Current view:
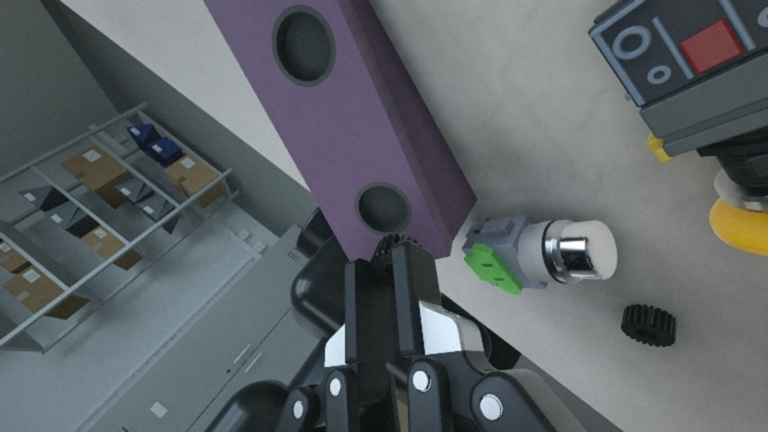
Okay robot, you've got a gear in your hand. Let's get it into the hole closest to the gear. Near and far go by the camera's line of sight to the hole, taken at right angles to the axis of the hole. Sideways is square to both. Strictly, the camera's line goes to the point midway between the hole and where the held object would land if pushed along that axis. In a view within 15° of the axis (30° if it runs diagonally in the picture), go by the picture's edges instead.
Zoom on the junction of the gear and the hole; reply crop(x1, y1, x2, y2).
crop(330, 160, 500, 330)
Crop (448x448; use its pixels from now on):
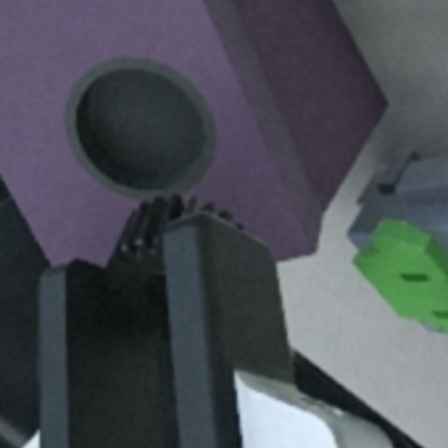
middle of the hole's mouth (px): [138, 131]
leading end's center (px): [187, 244]
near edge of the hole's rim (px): [165, 77]
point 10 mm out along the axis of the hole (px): [121, 156]
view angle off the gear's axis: 43°
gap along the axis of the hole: 18 mm
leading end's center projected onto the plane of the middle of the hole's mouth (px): [210, 191]
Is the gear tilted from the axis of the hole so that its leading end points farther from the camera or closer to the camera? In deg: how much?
6° closer
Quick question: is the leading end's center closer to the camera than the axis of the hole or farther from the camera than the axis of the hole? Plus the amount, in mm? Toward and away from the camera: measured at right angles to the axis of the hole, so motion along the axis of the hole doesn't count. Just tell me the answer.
4 mm farther
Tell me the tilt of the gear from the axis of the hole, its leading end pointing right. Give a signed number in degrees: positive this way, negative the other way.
-4
